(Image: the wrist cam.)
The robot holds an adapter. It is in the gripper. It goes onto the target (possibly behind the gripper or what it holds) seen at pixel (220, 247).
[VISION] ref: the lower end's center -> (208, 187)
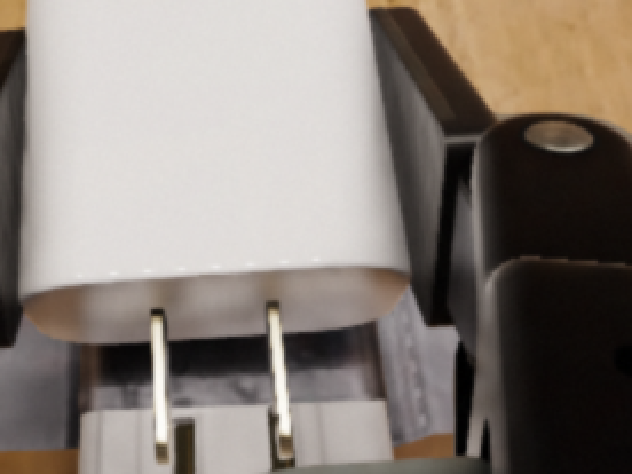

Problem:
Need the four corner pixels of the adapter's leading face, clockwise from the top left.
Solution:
(84, 65), (315, 48), (352, 330), (84, 347)

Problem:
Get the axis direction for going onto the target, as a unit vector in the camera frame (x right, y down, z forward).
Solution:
[0.14, 0.56, 0.82]

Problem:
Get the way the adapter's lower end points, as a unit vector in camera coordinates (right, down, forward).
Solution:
[0.05, 0.42, 0.91]

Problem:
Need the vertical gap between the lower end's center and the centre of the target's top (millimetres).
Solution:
11.8 mm

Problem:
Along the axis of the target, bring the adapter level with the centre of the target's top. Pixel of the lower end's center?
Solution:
(217, 229)

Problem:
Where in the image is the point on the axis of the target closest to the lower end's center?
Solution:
(210, 206)

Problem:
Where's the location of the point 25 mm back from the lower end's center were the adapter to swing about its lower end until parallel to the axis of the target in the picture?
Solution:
(181, 71)

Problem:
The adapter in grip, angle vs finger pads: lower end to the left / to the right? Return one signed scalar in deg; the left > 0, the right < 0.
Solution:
0

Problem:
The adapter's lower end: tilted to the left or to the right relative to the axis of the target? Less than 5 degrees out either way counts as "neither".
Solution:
neither

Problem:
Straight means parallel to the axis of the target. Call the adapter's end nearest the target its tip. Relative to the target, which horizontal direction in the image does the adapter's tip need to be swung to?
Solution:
Right

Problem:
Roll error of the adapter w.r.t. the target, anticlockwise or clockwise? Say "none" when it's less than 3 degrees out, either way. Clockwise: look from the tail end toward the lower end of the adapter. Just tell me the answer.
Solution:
none

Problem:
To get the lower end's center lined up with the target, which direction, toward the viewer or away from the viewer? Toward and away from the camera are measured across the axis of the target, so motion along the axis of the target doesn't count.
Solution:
Toward

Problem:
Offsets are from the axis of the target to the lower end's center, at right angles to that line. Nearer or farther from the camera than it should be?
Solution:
farther

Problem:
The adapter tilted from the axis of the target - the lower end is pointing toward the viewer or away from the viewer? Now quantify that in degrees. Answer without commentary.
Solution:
Away, 10 degrees

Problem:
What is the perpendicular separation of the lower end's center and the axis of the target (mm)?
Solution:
3.0 mm
